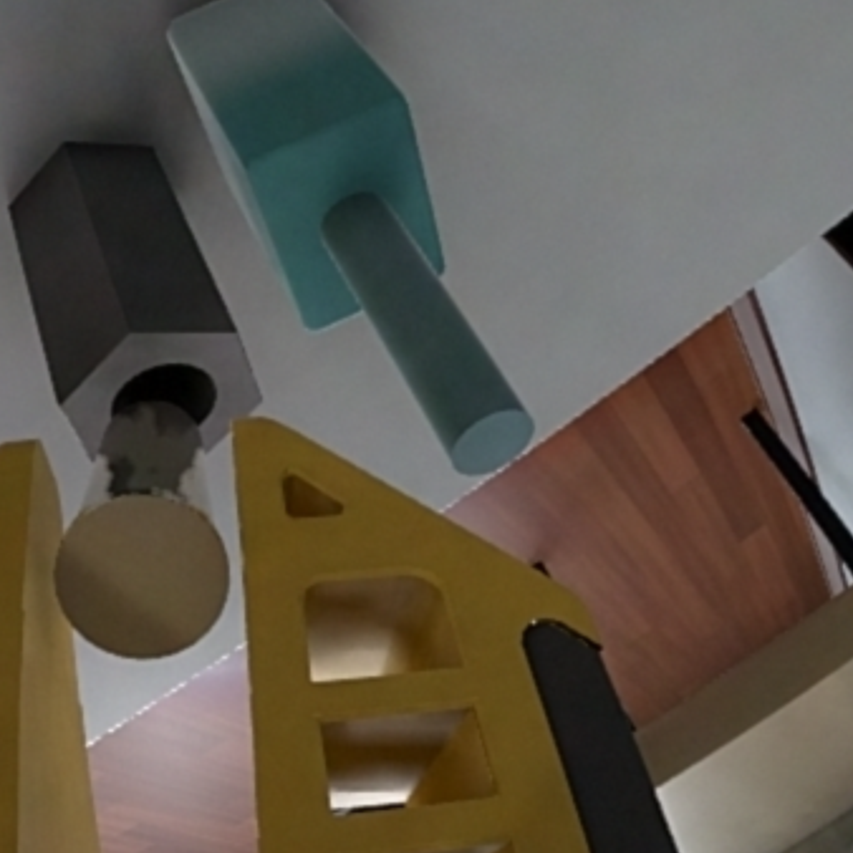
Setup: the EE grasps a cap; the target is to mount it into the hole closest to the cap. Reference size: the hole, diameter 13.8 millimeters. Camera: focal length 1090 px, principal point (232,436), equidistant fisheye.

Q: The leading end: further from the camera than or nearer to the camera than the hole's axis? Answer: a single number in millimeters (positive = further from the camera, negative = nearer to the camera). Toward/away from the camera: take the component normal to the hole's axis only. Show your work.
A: Leading end at (152,450), hole at (164,404)
Gap along the axis ≈ 6.1 mm
Pushed straight in, it lands at (140,415)
Its miss has a component of 2.8 px further from the camera
Scale that way ≈ 5.44 px/mm
Offset = 2.8 / 5.44 = 0.5 mm
Answer: 0.5
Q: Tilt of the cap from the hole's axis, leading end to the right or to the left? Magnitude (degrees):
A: Right, 5 deg
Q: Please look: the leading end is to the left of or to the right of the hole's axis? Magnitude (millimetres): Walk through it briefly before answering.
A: Leading end at (152,450), hole at (164,404)
Gap along the axis ≈ 6.1 mm
Pushed straight in, it lands at (140,415)
Its miss has a component of 25.9 px to the left
Scale that way ≈ 7.95 px/mm
Offset = 25.9 / 7.95 = 3.3 mm
Answer: Left, 3.3 mm
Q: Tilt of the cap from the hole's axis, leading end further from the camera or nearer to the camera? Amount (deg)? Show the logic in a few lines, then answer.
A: If it were straight, the cap would be seen about 49° from end-on
It's seen about 14° from end-on
Its rear end leans 49 - 14 = 35° nearer to the camera, so its leading end points further from the camera
Answer: Further, 35 deg
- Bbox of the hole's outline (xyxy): [110, 363, 216, 443]
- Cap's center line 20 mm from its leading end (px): (148,496)
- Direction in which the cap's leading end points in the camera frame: [-0.05, -0.23, 0.97]
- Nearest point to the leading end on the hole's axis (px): (176,438)
